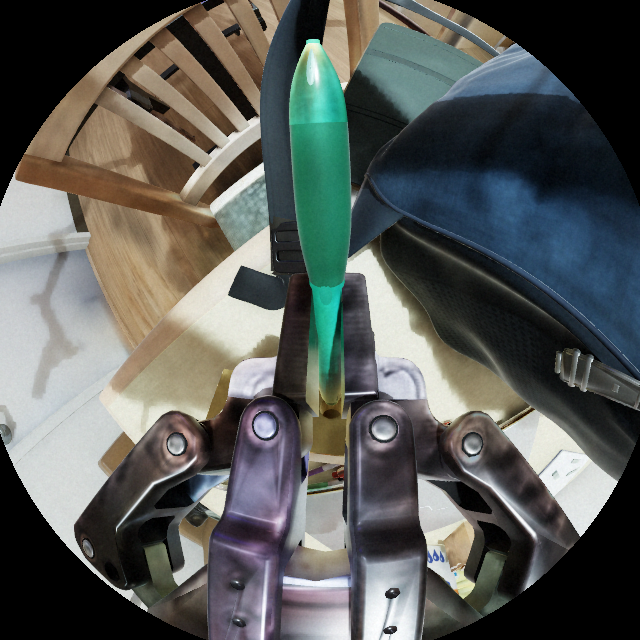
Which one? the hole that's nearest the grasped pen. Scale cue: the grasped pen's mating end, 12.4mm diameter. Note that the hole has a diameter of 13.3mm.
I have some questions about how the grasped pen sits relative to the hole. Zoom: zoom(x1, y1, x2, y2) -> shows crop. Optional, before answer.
zoom(270, 350, 370, 450)
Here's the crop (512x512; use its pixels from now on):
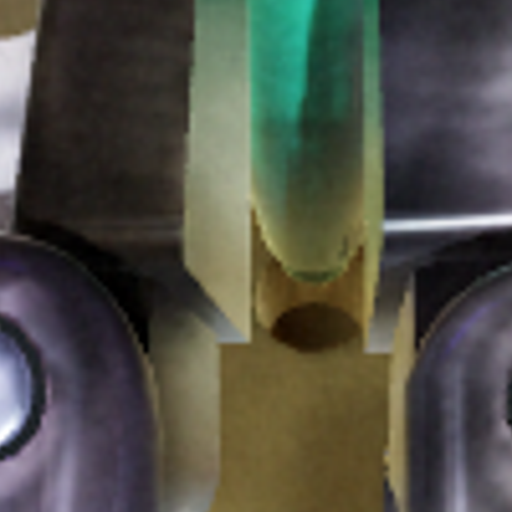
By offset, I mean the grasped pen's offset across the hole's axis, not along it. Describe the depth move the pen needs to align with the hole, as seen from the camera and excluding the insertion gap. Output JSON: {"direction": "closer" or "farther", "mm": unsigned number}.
{"direction": "closer", "mm": 3.7}
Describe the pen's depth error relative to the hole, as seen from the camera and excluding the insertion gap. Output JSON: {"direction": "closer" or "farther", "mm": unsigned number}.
{"direction": "farther", "mm": 3.7}
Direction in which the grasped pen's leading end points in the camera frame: [0.05, 0.66, 0.75]
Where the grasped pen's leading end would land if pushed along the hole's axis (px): [314, 266]
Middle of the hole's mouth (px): [314, 296]
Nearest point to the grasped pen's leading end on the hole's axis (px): [314, 285]
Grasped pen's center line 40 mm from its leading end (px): [308, 77]
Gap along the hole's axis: 3.7 mm
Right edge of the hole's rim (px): [373, 295]
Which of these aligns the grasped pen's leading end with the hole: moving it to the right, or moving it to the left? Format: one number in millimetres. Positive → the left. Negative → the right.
0.1
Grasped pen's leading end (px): [314, 255]
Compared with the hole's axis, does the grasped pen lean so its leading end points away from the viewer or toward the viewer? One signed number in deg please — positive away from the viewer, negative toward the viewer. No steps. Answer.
0
